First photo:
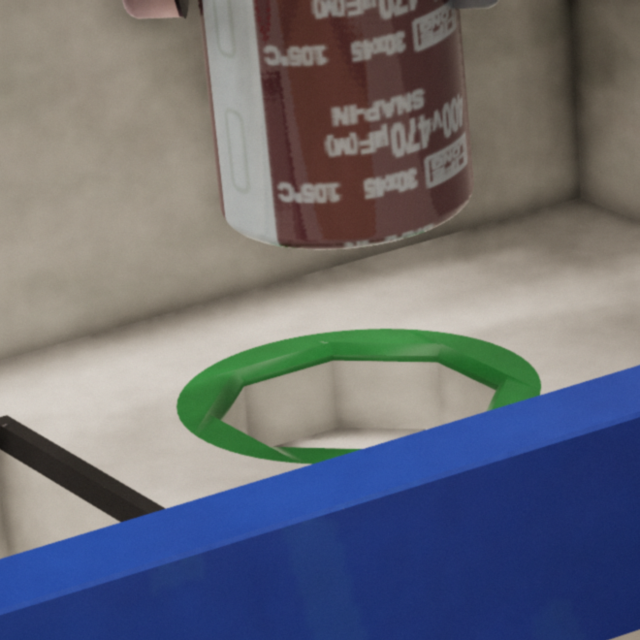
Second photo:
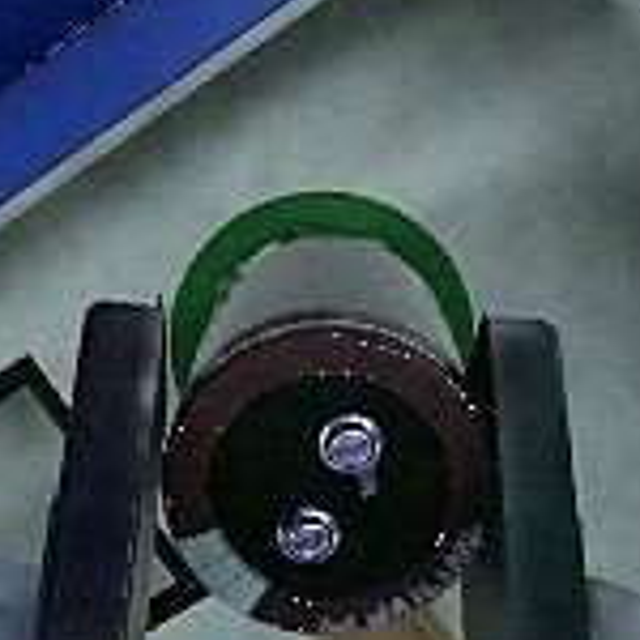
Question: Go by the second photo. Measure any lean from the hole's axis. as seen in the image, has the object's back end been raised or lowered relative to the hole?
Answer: it's been lowered.

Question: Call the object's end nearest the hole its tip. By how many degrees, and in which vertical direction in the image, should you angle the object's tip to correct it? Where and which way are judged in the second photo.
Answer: 2° down

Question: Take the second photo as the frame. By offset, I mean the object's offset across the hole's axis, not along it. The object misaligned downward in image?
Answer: No

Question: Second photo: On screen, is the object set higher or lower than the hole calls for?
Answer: higher
